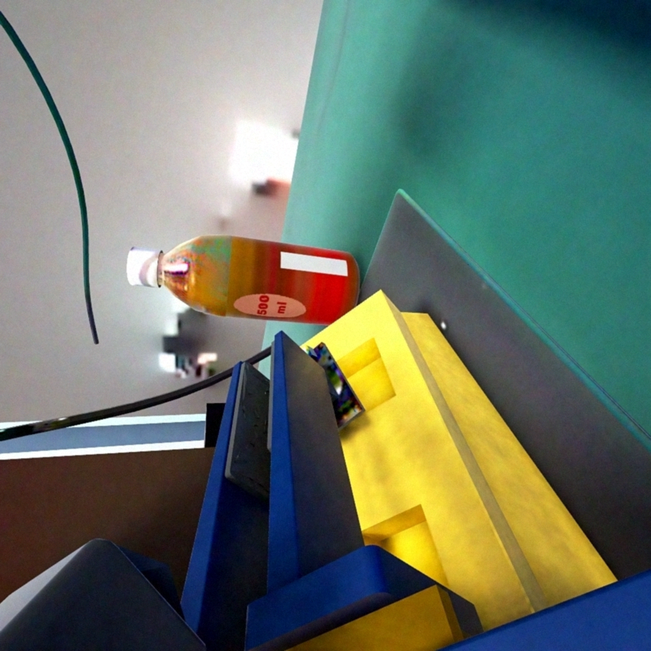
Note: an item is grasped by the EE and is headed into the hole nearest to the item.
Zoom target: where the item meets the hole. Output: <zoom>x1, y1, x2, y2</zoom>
<zoom>240, 280, 530, 570</zoom>
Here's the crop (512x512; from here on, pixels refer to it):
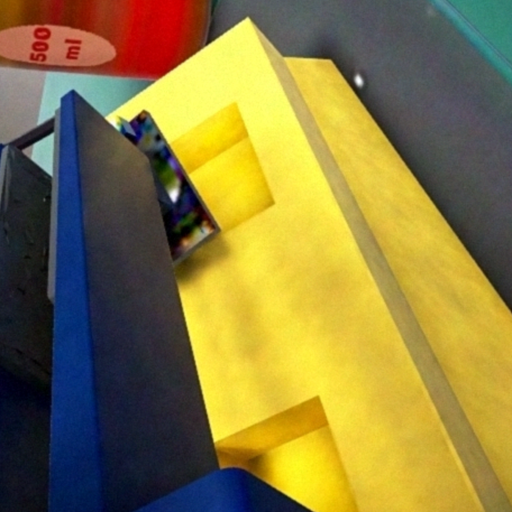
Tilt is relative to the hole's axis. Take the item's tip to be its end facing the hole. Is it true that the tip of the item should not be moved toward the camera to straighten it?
No
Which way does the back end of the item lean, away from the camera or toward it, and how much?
Toward the camera, 17 degrees.
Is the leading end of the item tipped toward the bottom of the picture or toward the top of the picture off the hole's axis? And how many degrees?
up, 8°
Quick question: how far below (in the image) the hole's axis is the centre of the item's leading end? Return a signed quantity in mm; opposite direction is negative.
17
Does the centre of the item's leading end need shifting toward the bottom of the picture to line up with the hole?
no
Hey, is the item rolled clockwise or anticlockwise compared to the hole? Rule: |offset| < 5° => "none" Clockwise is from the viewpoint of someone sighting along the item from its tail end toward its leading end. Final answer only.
anticlockwise
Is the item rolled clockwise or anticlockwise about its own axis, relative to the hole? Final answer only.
anticlockwise
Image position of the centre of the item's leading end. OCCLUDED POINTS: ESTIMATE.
(127, 212)
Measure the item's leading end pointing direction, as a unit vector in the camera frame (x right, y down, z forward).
[0.51, 0.33, 0.79]
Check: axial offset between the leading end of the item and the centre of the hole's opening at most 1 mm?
no
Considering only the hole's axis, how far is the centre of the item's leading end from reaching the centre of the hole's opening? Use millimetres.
18 mm
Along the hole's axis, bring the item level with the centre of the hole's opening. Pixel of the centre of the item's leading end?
(168, 239)
